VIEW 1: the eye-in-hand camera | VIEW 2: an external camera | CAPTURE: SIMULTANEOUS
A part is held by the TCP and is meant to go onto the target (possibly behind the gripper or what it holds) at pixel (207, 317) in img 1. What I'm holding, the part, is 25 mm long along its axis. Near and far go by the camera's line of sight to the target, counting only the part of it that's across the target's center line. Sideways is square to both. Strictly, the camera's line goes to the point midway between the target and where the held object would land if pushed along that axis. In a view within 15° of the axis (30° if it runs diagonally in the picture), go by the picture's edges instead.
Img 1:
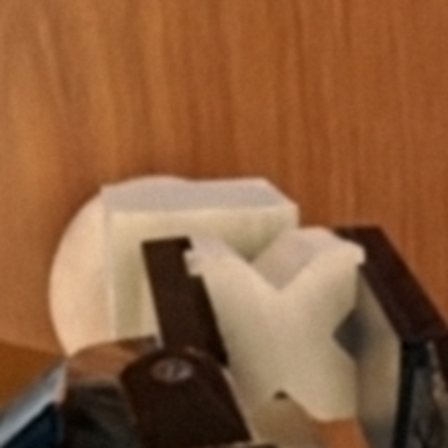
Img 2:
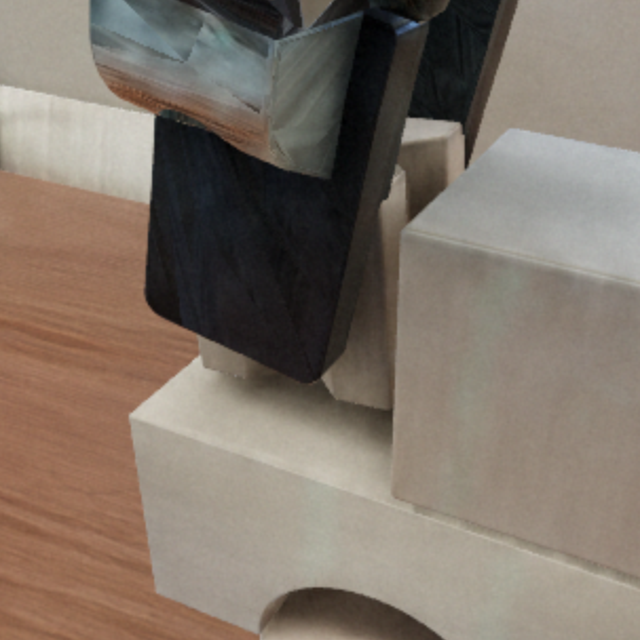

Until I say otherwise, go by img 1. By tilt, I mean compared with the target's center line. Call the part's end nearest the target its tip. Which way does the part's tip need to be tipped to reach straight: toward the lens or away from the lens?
Toward the lens, by 4°.
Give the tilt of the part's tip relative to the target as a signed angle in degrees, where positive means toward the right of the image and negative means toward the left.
-3°
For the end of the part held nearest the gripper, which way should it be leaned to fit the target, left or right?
left
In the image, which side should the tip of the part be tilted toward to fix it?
Right
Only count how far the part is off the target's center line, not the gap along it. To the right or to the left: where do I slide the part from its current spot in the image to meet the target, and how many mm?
To the left, 6 mm
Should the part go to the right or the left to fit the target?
It should go to the left.
